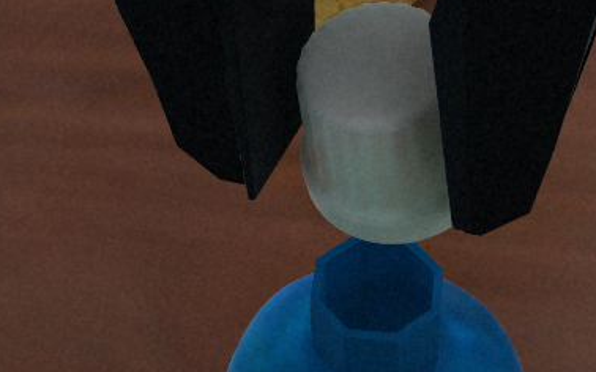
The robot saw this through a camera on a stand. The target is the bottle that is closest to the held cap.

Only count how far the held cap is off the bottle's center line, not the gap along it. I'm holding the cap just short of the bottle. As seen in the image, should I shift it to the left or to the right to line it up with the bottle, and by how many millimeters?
To the left, 2.8 mm

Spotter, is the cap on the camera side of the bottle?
No

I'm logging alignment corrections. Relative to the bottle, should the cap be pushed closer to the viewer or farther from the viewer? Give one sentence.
It should be pushed closer to the viewer.

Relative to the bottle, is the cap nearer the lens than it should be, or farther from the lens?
Farther

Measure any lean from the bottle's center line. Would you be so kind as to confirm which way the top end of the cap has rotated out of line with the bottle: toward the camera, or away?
Toward

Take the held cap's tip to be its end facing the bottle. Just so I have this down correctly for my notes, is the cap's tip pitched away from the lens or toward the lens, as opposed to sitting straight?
Away

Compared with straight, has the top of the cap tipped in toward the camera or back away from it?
It has tipped 9 degrees in toward the camera.

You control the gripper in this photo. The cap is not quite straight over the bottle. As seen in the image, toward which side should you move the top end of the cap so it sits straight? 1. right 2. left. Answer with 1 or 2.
1
